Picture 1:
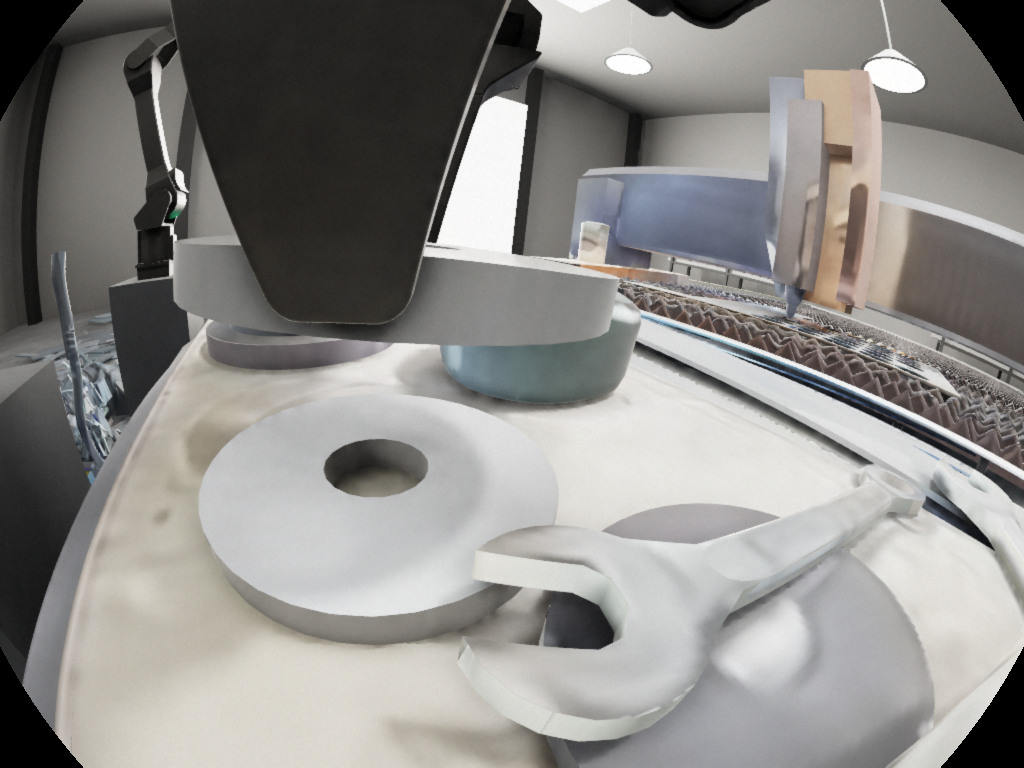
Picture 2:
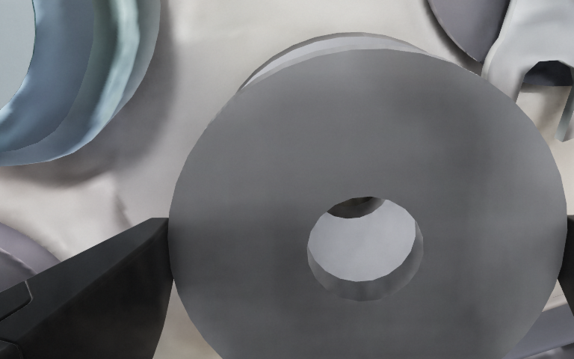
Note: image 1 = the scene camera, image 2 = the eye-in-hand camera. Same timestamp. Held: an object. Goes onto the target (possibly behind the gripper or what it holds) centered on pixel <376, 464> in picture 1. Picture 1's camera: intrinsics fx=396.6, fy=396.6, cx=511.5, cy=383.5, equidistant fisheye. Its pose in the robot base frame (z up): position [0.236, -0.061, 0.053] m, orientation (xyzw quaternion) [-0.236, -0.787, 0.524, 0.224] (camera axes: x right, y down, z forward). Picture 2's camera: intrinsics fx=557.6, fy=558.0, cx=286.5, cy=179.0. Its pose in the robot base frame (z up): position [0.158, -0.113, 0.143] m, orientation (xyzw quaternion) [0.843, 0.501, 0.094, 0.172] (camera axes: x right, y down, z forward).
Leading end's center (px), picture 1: [394, 285]
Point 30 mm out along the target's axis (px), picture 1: [372, 318]
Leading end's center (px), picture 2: [360, 233]
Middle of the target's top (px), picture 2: [350, 181]
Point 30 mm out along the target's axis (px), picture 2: [363, 236]
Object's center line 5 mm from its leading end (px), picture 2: [363, 244]
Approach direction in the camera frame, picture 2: [0.01, -0.38, 0.92]
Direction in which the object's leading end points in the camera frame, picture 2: [0.02, -0.34, 0.94]
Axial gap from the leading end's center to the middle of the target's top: 36 mm
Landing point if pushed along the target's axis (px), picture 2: [345, 168]
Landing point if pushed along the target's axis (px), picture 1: [393, 462]
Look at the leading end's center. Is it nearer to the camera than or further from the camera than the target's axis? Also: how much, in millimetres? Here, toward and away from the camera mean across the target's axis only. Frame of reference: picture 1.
1 mm further
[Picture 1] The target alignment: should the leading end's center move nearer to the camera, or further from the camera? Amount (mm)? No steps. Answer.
1 mm nearer
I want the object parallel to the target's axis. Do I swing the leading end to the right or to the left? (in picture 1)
Right
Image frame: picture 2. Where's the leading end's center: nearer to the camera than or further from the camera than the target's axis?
Nearer
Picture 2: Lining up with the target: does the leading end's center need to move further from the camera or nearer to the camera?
Further
